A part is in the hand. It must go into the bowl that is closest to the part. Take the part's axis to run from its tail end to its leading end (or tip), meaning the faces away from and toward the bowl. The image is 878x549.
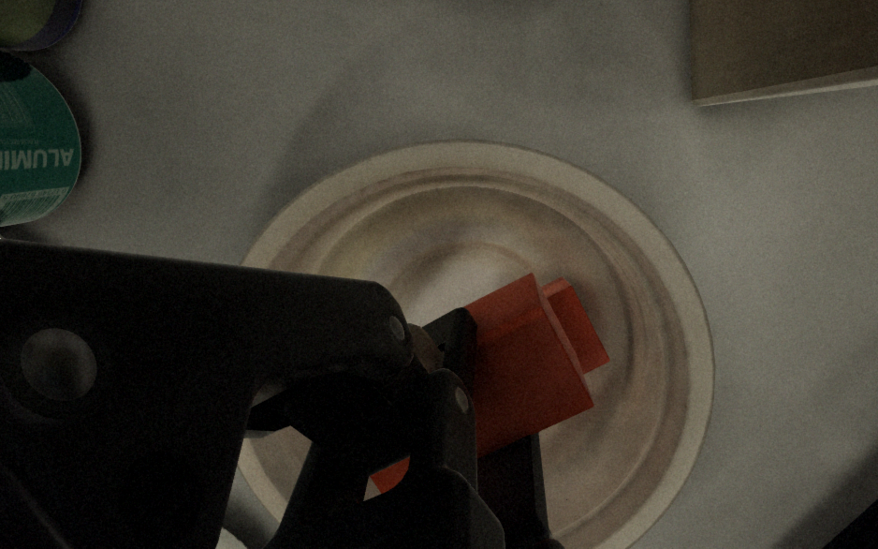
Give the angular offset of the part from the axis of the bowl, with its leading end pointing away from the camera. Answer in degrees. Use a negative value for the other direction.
-1
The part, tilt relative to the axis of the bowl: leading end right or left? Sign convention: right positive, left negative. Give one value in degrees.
0
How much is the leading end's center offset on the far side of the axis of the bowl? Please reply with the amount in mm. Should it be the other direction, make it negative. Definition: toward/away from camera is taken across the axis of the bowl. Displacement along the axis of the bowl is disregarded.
-13.6
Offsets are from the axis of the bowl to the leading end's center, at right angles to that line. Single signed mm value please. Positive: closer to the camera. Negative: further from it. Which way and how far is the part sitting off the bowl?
13.6
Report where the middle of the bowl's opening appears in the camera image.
(460, 395)
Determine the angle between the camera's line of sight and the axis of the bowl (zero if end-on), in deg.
28°
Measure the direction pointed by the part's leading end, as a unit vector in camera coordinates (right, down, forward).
[0.03, -0.23, 0.97]
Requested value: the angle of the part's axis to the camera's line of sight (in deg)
25°
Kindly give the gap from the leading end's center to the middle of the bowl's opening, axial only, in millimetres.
2.0 mm
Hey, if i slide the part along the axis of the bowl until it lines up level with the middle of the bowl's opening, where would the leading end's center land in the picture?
(466, 354)
